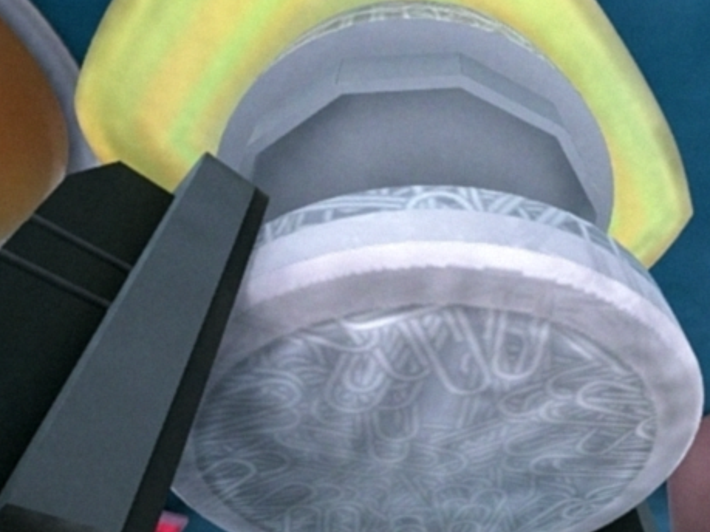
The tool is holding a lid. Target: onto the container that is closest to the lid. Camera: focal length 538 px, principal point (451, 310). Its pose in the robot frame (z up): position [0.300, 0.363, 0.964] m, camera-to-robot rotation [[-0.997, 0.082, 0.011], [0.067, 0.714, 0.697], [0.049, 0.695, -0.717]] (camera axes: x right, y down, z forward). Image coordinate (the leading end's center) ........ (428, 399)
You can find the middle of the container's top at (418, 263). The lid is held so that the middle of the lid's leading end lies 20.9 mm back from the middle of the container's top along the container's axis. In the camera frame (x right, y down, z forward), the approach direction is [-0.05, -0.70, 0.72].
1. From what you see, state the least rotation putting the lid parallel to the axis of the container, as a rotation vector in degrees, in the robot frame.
[-1, 1, 0]
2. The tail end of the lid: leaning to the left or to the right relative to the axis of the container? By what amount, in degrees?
1° right
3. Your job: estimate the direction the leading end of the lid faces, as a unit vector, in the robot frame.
[0.01, 0.02, -1.00]
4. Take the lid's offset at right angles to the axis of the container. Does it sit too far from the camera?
Yes.
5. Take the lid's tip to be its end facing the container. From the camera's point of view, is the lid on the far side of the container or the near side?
The far side
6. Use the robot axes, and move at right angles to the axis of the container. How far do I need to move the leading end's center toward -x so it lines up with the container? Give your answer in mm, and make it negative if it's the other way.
-1
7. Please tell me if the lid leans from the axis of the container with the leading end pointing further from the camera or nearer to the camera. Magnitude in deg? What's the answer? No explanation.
1° further
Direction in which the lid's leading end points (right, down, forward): [-0.06, -0.68, 0.73]
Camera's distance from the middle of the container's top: 8.1 cm
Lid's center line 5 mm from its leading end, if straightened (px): (429, 432)
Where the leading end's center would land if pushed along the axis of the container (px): (426, 291)
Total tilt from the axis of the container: 1°
